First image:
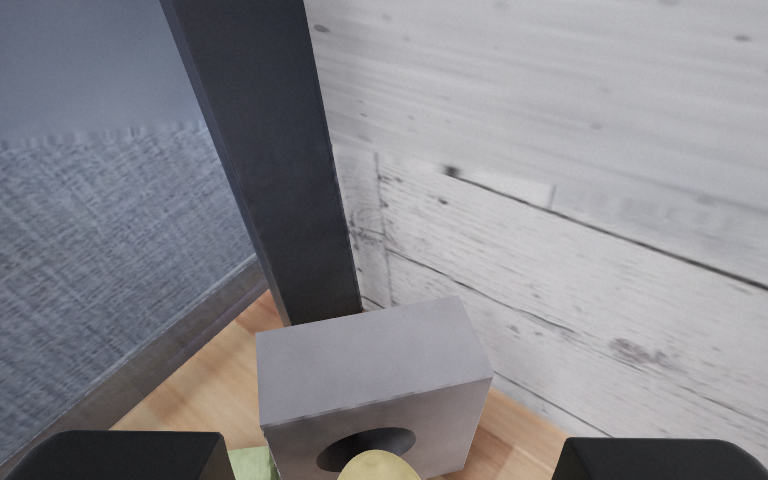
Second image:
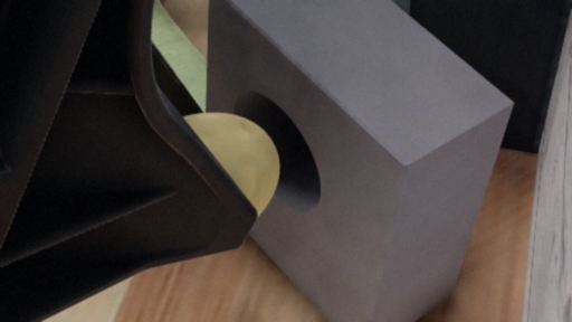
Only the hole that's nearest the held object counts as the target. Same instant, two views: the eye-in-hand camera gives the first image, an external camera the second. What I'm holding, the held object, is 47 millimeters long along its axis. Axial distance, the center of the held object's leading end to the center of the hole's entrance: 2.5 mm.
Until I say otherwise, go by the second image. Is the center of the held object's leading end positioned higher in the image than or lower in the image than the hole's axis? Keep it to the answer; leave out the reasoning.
Higher
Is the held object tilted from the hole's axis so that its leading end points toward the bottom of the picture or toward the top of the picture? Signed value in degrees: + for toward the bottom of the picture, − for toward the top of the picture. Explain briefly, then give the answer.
Leading end at [268, 145]
10 mm back along its center line: [237, 160]
If it were straight, that would be at [236, 162]
The difference has a component of 0.9 px toward the top of the picture
At about 4.03 px/mm, that's 0.9 / 4.03 = 0.2 mm
Its tail end leans asin(0.2 / 10) = 1° that way, so its leading end points toward the bottom of the picture
Answer: 1
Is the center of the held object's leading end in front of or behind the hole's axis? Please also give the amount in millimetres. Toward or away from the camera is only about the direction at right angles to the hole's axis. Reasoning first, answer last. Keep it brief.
The second image: leading end at [268, 145], hole at [275, 152]
The first image: leading end at [367, 453], hole at [367, 451]
Let g be the gap along the axis, d the offset away from the second image's camera, and s the offset downward in the second image
s ≈ -2.5 mm
In the second image it looks 0.8 mm out along the axis: 0.89 g + 0.45 d = 0.8
In the first image it looks 0.0 mm across the axis (right is positive): -0.61 d + 0.79 s = 0.0
Solving: g = 2.5 mm, d = -3.2 mm
Answer: In front, 3.2 mm
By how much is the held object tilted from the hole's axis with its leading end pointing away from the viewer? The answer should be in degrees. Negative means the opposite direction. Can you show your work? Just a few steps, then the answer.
Leading end at [268, 145]
10 mm back along its center line: [237, 160]
If it were straight, that would be at [236, 162]
The difference has a component of 0.8 px toward the viewer
At about 1.68 px/mm, that's 0.8 / 1.68 = 0.5 mm
Its tail end leans asin(0.5 / 10) = 3° that way, so its leading end points away from the viewer
Answer: 3
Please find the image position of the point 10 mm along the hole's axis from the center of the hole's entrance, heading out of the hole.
[244, 168]
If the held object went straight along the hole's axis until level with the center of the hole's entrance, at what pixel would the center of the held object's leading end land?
[276, 140]
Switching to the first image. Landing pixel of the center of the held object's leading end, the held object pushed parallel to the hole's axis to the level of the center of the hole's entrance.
[366, 446]
